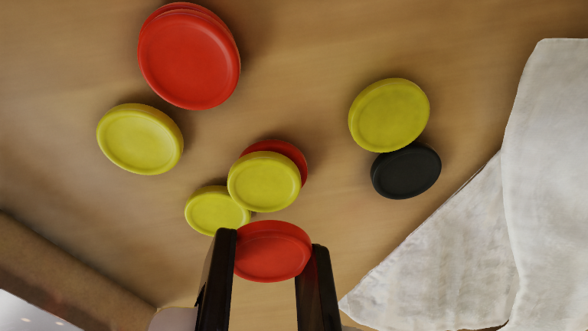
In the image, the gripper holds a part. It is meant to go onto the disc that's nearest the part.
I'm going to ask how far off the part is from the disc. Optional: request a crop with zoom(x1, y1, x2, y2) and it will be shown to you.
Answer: zoom(150, 111, 370, 331)
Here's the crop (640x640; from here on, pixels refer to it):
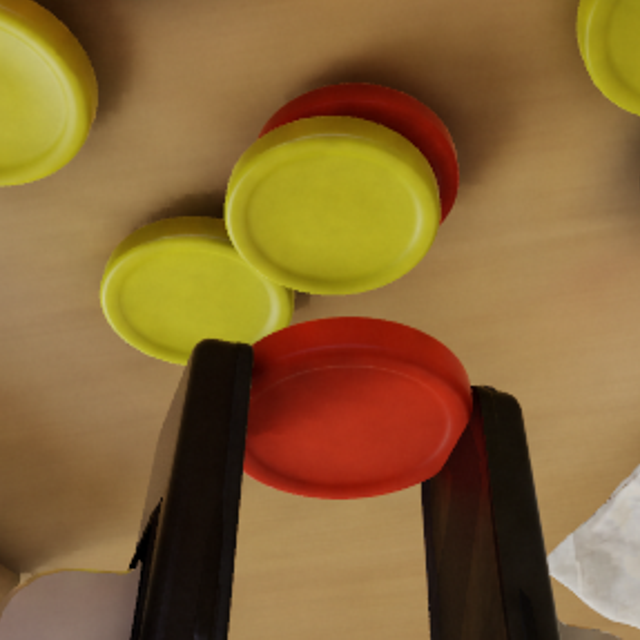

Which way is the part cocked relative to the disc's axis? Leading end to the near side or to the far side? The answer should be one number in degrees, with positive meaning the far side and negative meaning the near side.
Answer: -1

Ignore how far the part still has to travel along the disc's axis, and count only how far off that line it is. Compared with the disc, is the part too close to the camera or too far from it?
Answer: Too far

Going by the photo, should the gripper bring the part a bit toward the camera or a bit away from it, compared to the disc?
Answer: A bit toward the camera, 5.4 mm.

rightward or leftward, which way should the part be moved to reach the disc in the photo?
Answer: leftward

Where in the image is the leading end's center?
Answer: [346, 395]

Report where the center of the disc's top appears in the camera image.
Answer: [333, 223]

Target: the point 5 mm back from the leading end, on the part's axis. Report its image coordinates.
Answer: [346, 429]

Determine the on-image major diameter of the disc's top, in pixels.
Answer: 217 px

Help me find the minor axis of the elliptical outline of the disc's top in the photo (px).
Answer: 161 px

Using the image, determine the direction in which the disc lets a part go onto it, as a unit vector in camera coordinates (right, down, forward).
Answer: [-0.06, -0.61, 0.79]

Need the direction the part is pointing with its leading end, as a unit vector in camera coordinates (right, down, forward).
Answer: [-0.07, -0.63, 0.77]

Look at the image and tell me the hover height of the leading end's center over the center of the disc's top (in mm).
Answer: 26.7 mm

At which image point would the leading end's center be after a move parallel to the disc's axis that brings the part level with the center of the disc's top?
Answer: [346, 250]
